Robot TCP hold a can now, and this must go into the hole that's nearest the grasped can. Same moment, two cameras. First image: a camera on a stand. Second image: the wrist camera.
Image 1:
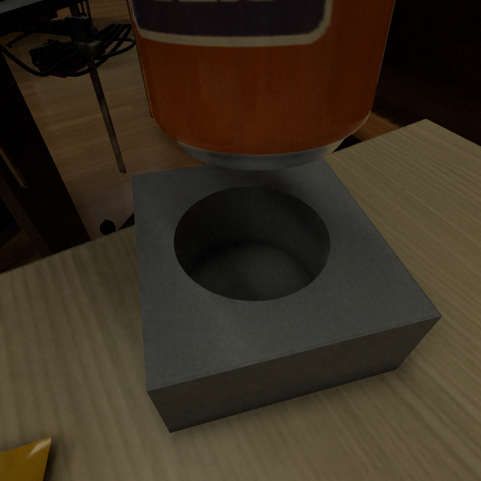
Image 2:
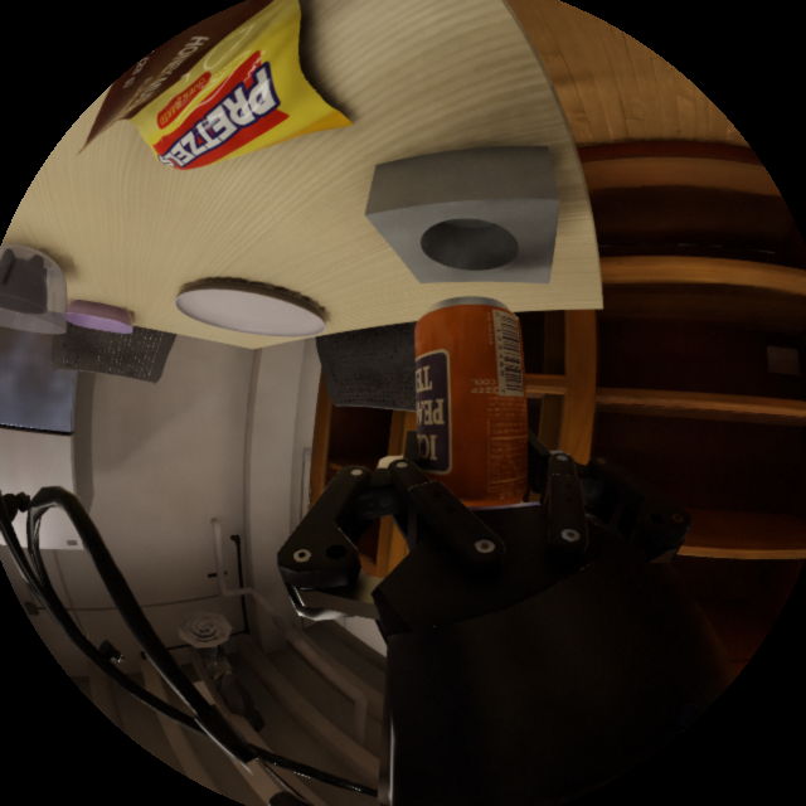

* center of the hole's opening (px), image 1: (251, 234)
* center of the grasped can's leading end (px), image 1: (259, 132)
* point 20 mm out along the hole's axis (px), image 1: (253, 193)
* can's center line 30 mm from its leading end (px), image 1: (260, 5)
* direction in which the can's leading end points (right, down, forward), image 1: [0.03, 0.77, 0.64]
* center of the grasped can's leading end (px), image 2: (466, 313)
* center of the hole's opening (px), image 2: (469, 247)
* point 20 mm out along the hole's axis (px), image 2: (468, 276)
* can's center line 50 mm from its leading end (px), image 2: (471, 403)
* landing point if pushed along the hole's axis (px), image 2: (469, 248)
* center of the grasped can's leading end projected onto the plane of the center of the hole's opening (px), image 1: (254, 235)
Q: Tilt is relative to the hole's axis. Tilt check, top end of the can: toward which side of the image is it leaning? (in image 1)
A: Left
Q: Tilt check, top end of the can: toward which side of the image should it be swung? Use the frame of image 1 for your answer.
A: Right
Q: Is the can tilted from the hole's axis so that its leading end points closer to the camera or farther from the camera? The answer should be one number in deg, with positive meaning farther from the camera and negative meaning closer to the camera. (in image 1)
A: -7
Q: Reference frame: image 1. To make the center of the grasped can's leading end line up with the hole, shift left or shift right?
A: left
